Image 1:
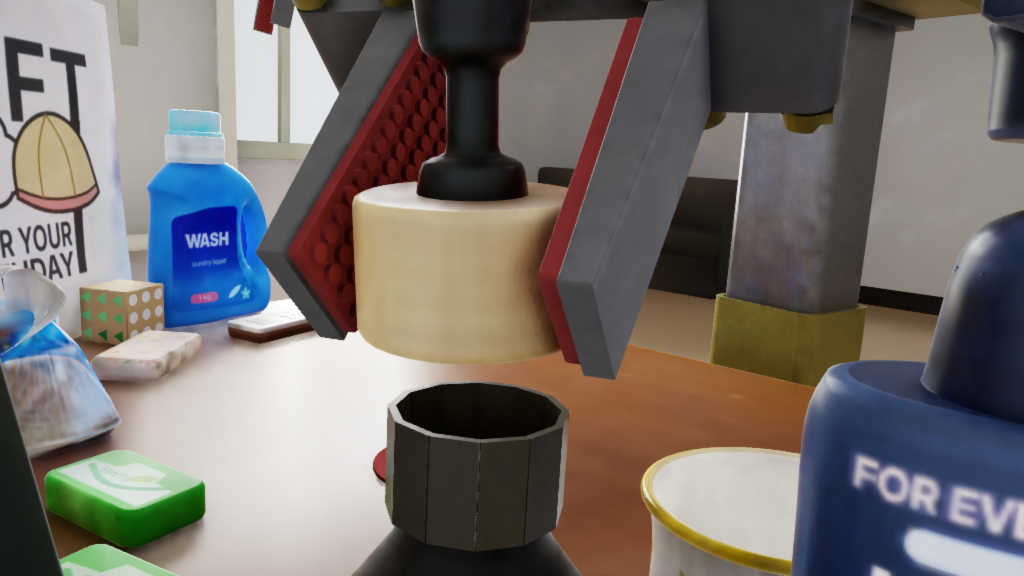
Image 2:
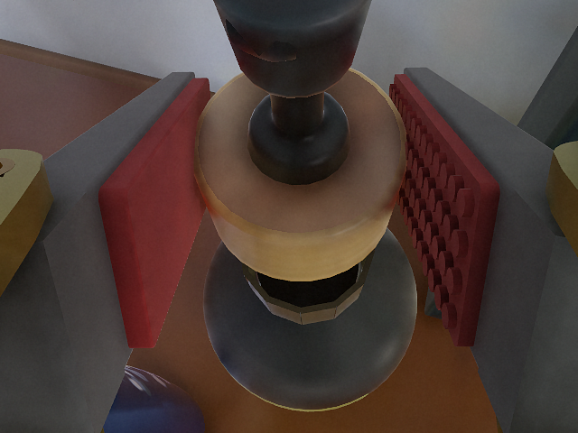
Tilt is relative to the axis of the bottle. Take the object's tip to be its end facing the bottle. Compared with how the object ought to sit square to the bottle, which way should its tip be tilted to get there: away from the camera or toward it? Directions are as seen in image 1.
Toward it

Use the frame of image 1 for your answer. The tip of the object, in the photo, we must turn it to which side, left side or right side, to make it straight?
left

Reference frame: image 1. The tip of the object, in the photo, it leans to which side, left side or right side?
right

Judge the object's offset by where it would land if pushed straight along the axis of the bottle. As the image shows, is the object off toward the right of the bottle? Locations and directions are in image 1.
No

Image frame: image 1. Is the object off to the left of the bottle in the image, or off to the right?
It's off to the left.

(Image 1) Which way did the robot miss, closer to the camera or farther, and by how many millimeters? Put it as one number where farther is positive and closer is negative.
-6 mm
